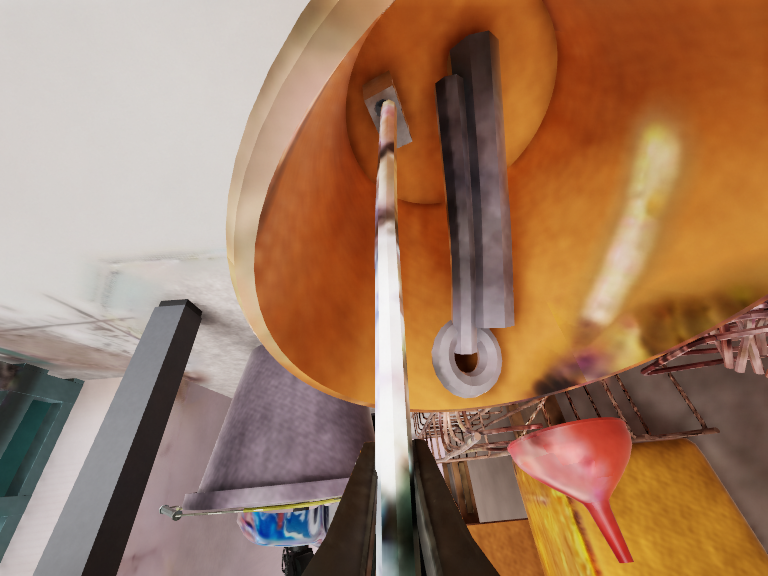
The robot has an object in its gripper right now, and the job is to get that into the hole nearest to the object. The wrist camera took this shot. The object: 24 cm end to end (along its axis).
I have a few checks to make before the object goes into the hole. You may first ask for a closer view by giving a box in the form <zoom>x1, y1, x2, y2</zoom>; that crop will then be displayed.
<zoom>330, 60, 430, 160</zoom>
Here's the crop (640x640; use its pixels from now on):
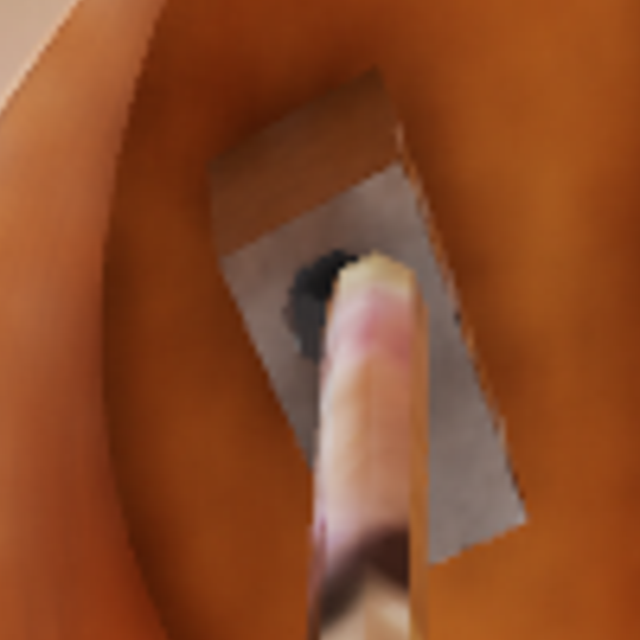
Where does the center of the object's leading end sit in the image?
(376, 309)
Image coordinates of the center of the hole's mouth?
(338, 311)
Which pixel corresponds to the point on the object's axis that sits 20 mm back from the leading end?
(379, 409)
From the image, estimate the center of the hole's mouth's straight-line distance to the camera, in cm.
21.6 cm
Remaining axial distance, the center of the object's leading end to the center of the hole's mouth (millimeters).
1.3 mm
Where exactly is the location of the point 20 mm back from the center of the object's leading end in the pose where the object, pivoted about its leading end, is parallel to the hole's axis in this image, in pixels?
(395, 401)
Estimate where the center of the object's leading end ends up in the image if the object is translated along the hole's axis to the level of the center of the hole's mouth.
(375, 303)
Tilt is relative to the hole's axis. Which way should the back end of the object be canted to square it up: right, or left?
It should be canted right.
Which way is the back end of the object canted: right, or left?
It's canted left.
